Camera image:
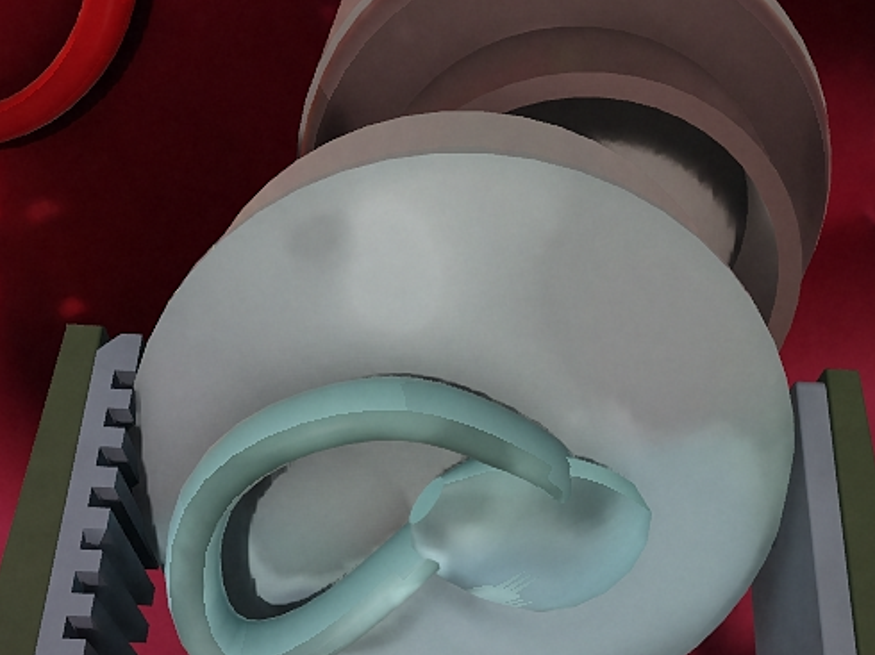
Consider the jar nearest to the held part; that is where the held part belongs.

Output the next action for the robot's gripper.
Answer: Swing the held part's rear end 5° away from the camera, pivoting on its leading end. Move the held part 14.7 mm right and 2.0 mm toward the camera. Then slide it straight on.
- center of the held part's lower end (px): [465, 377]
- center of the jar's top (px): [579, 288]
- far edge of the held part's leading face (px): [485, 600]
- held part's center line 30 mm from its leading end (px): [464, 518]
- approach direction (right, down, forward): [-0.03, -0.51, 0.86]
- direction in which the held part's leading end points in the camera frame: [-0.03, -0.42, 0.91]
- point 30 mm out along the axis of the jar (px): [599, 419]
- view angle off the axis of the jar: 28°
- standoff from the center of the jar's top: 16.6 mm
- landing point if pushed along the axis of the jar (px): [466, 309]
